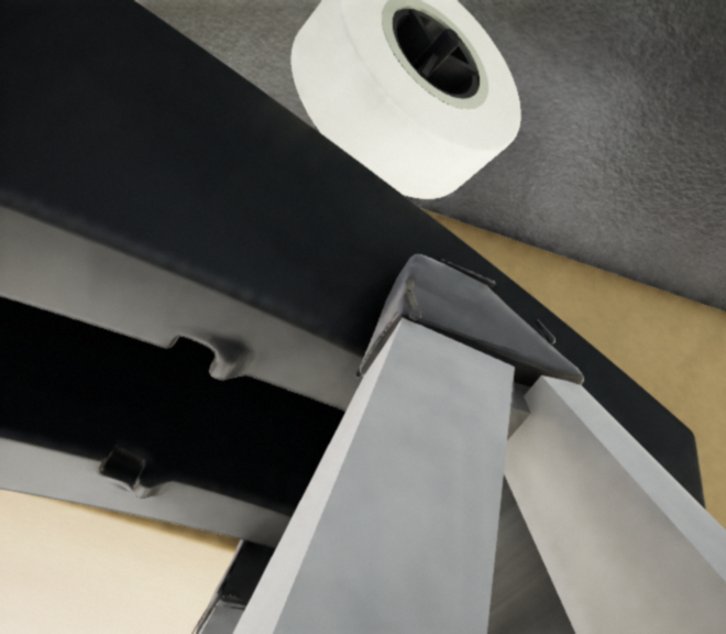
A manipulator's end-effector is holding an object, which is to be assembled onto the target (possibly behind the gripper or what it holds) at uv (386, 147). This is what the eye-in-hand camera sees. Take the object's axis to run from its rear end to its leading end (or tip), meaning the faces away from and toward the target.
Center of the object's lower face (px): (326, 285)
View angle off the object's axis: 37°
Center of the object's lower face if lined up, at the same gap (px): (348, 259)
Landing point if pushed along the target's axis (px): (365, 174)

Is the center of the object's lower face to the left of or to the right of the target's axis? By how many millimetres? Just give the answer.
Left, 2.3 mm

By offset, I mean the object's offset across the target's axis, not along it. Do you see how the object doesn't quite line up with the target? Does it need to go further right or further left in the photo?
It needs to go further right.

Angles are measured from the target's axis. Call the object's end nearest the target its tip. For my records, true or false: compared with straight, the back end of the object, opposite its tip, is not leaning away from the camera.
True

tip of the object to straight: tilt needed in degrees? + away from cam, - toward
-13°

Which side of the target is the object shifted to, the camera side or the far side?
The far side, 8.4 mm.

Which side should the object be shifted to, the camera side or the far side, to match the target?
The camera side, 8.4 mm.
